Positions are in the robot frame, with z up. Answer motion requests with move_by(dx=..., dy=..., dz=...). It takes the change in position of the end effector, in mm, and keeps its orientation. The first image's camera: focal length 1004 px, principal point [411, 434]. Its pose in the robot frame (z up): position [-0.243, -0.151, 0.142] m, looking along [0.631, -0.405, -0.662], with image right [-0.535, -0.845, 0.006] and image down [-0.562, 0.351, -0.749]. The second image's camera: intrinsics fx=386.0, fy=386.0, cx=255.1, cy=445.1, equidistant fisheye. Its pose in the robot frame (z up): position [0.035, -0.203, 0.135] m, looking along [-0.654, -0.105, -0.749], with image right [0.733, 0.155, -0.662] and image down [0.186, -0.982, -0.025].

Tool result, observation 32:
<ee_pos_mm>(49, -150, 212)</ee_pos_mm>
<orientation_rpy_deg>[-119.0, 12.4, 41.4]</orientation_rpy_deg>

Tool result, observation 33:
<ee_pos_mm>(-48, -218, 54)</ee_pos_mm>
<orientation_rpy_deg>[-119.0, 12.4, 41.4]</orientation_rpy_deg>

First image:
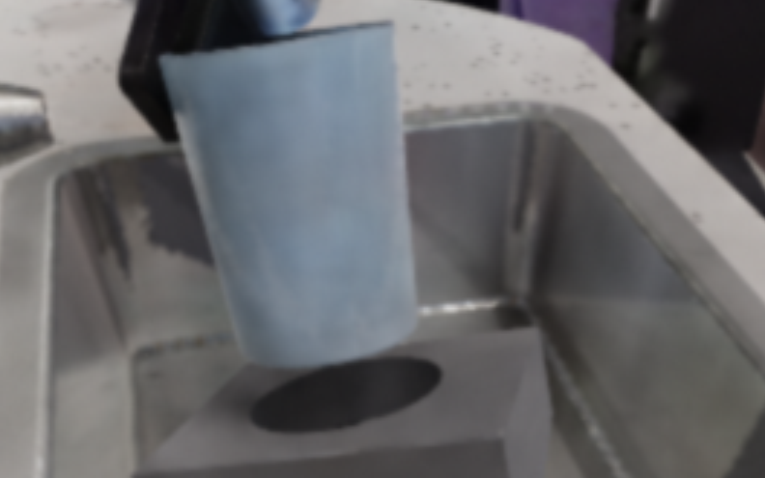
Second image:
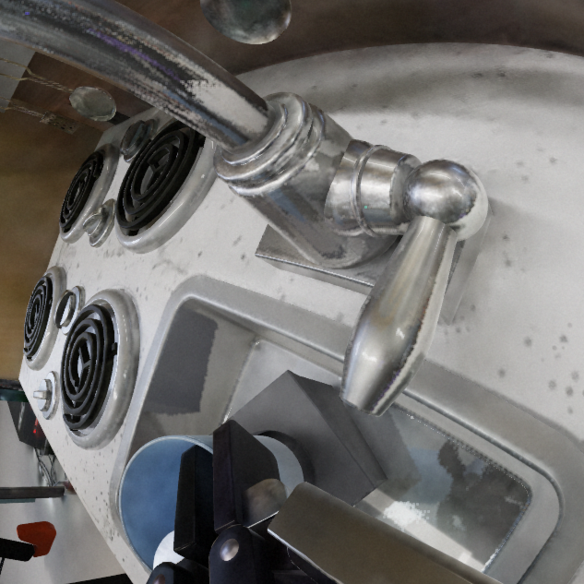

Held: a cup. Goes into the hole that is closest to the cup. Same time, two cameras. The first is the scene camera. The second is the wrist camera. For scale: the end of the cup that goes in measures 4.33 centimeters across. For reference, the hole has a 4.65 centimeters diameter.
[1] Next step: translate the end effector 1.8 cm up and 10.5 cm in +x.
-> move_by(dx=105, dy=0, dz=18)
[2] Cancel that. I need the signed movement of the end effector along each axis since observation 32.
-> (-97, -68, -158)
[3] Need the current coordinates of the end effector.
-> (-48, -218, 54)
